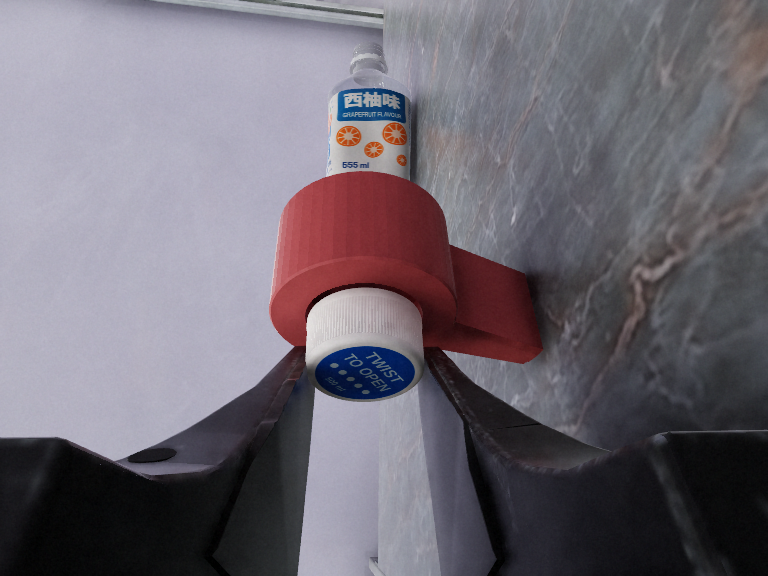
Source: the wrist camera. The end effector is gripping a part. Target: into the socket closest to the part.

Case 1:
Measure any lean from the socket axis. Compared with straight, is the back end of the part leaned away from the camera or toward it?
Toward the camera

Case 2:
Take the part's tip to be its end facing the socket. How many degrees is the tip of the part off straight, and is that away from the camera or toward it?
4°, away from the camera

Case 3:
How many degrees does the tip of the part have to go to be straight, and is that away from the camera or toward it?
4°, toward the camera
